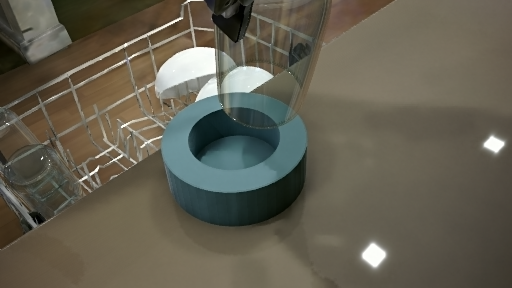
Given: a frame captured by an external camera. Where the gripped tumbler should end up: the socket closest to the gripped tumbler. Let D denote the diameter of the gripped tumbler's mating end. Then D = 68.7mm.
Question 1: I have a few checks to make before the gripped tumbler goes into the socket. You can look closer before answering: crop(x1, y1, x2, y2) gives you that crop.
crop(130, 0, 400, 270)
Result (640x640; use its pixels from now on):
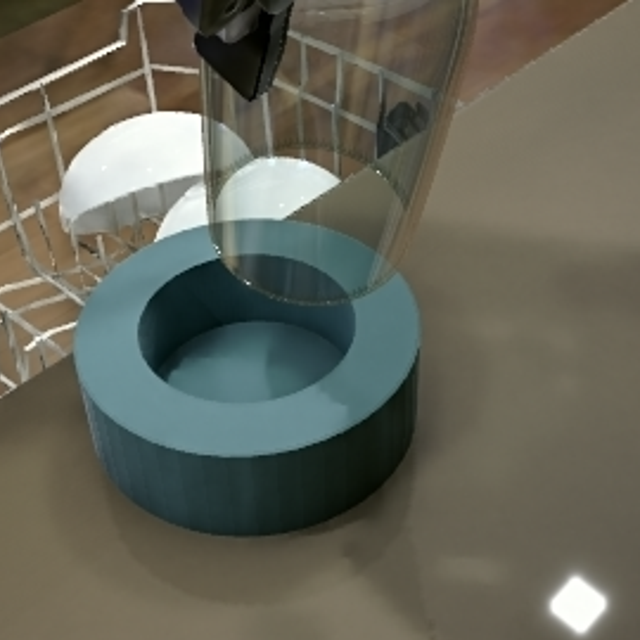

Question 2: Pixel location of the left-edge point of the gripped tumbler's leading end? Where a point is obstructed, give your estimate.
(207, 223)

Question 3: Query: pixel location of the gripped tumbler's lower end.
(310, 222)

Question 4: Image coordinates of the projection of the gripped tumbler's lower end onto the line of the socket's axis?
(239, 249)

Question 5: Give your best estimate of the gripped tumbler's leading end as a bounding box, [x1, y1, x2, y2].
[207, 145, 412, 307]

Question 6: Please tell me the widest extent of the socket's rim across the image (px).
219

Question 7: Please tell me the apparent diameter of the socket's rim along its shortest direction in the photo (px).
148

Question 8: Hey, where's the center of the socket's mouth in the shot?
(246, 323)

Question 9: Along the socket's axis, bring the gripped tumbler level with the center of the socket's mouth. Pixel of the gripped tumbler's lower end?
(313, 296)

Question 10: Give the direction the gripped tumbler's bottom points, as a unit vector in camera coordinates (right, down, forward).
[-0.07, 0.54, 0.84]

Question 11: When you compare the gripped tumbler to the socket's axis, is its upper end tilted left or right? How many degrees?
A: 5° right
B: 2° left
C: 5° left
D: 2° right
A

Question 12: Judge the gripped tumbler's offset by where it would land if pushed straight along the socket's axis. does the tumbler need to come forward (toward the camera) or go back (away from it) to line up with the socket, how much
forward, 11 mm

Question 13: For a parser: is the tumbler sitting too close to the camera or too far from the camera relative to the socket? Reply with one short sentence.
It is too far from the camera.

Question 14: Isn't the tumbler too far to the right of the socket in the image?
Yes

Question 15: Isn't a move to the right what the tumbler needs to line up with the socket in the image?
No

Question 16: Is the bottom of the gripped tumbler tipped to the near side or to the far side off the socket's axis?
Far side

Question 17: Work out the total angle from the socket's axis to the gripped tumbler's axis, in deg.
15
